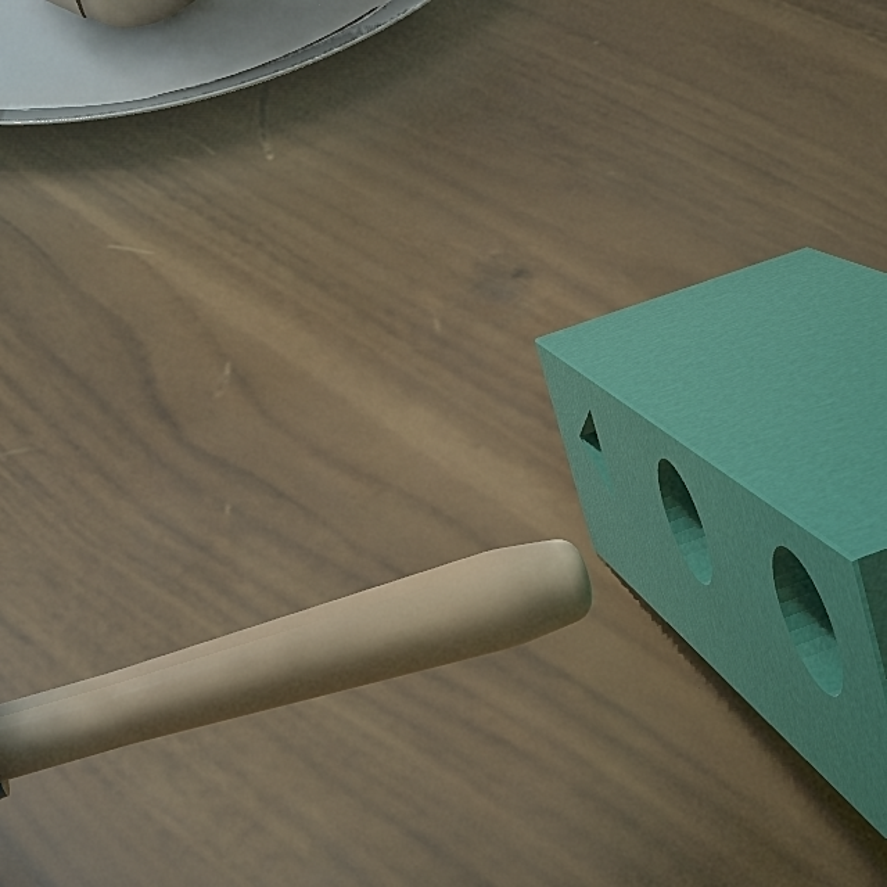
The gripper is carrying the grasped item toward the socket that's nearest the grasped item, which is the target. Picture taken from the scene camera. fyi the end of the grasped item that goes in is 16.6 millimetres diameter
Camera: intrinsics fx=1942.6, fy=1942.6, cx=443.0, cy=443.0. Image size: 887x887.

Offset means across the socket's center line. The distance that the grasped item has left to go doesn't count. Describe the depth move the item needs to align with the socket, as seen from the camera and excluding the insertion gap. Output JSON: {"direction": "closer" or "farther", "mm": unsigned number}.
{"direction": "closer", "mm": 3}
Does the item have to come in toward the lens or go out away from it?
in
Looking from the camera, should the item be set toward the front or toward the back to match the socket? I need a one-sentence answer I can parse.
It should be set toward the front.
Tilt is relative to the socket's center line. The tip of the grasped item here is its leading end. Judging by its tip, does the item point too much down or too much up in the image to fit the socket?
down
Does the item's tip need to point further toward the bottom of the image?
No
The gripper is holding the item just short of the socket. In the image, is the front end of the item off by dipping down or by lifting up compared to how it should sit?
down
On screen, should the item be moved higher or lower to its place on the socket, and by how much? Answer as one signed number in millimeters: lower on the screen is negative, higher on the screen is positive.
+3 mm
